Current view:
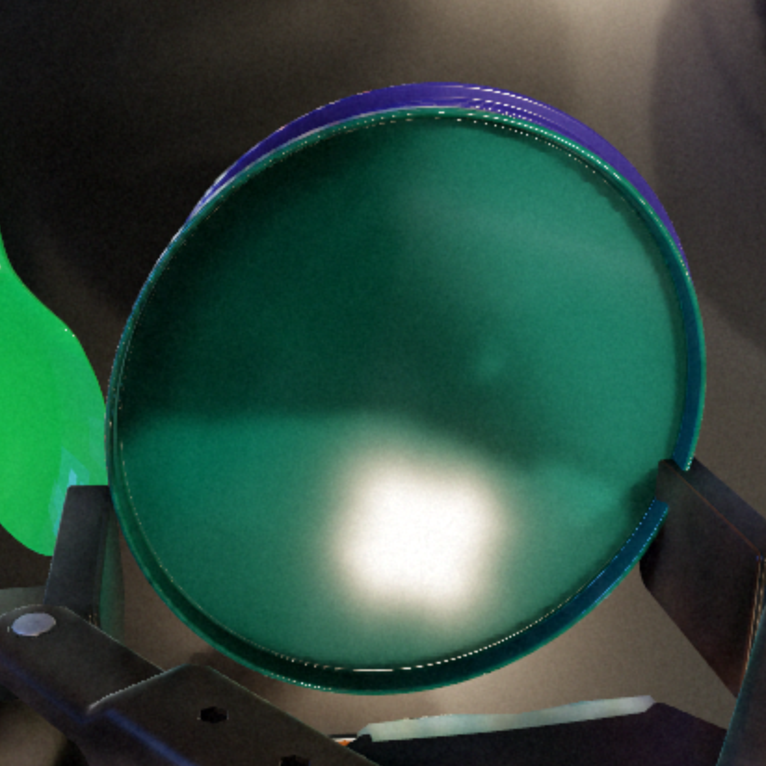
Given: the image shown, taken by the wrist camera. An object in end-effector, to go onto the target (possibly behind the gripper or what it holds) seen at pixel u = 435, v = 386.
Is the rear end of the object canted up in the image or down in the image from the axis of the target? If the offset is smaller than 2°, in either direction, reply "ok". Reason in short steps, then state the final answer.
Leading end at [414, 413]
10 mm back along its center line: [430, 438]
If it were straight, that would be at [431, 436]
The difference has a component of 1.2 px down in the image
At about 6.9 px/mm, that's 1.2 / 6.9 = 0.2 mm
Its rear end leans asin(0.2 / 10) = 1° that way, so its leading end points up in the image
Answer: ok
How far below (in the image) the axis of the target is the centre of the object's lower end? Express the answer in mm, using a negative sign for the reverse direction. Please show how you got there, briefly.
Leading end at [414, 413], target at [435, 386]
Gap along the axis ≈ 3.8 mm
Pushed straight on, it lands at [408, 404]
Its miss has a component of 18.1 px down in the image
Scale that way ≈ 6.43 px/mm
Offset = 18.1 / 6.43 = 2.8 mm
Answer: 2.8
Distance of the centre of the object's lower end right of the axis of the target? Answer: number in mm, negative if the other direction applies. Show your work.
Leading end at [414, 413], target at [435, 386]
Gap along the axis ≈ 3.8 mm
Pushed straight on, it lands at [408, 404]
Its miss has a component of 25.7 px left
Scale that way ≈ 6.45 px/mm
Offset = 25.7 / 6.45 = 4.0 mm
Answer: -4.0
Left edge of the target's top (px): [136, 387]
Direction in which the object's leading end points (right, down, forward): [0.01, -0.28, 0.96]
